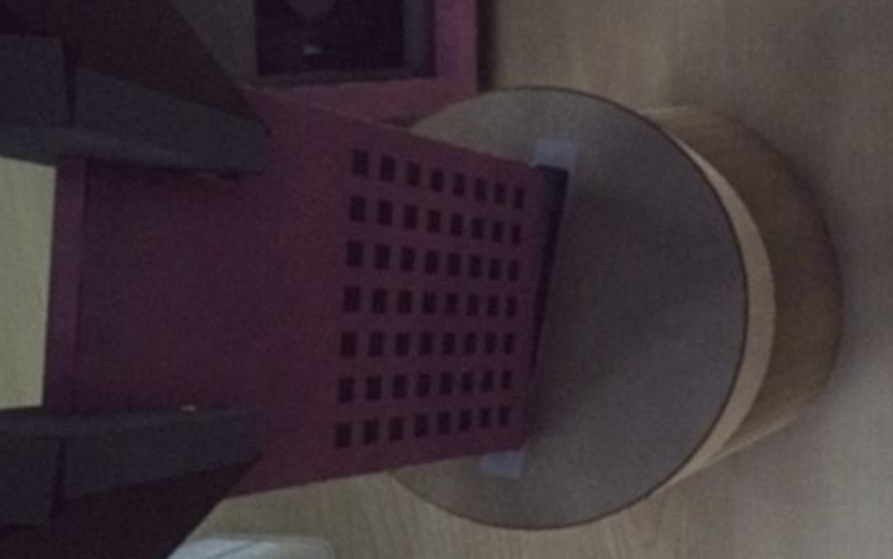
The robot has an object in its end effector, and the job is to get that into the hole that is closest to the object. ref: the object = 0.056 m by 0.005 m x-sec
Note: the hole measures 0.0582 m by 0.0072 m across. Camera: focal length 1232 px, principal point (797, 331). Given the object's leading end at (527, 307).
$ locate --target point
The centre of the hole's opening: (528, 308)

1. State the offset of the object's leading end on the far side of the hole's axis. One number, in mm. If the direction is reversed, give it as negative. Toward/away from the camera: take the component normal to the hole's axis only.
0
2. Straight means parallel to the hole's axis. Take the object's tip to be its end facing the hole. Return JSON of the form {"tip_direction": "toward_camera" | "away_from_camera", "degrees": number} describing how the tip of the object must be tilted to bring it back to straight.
{"tip_direction": "away_from_camera", "degrees": 10}
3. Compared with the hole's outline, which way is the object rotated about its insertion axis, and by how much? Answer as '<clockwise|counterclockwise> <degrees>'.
counterclockwise 6
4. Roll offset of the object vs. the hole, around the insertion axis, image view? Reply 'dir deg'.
ccw 6
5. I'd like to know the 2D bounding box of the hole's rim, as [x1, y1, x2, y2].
[486, 163, 570, 452]
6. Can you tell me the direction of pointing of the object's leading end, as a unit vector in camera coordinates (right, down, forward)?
[0.28, 0.01, 0.96]
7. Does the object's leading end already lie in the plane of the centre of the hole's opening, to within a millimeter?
Yes
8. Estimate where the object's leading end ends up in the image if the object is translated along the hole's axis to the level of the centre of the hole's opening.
(529, 307)
